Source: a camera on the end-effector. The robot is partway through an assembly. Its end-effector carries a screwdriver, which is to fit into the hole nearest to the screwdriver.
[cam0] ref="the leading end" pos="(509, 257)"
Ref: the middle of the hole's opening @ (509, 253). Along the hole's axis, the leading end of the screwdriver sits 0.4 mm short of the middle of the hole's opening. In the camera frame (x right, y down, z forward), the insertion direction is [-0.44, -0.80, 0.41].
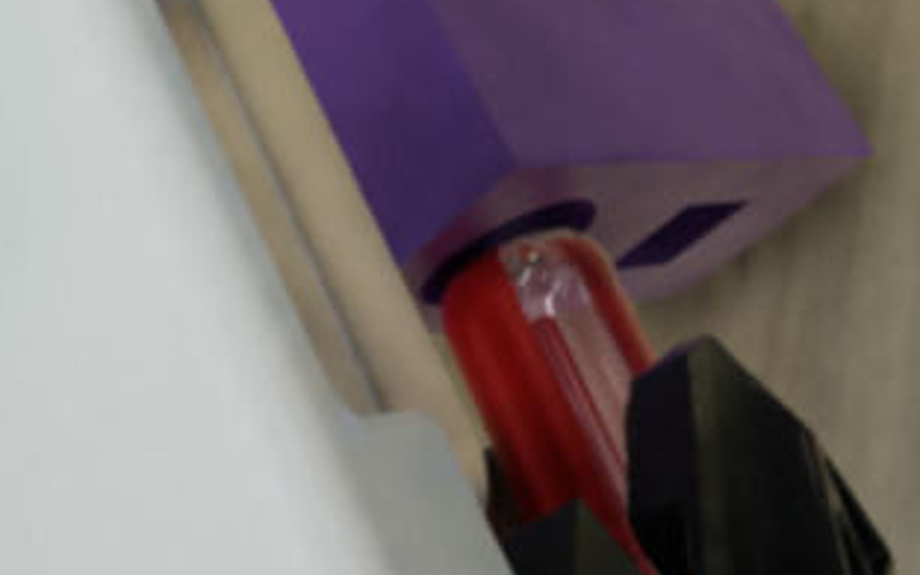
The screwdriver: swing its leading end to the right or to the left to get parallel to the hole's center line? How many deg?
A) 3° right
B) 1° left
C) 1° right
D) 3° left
D
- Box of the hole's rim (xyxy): [419, 200, 596, 305]
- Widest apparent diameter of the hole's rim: 198 px
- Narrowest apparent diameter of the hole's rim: 56 px
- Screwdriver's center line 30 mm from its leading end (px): (614, 486)
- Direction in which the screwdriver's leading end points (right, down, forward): [-0.39, -0.81, 0.43]
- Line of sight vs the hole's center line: 74°
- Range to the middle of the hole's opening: 19.2 cm
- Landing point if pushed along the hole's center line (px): (507, 254)
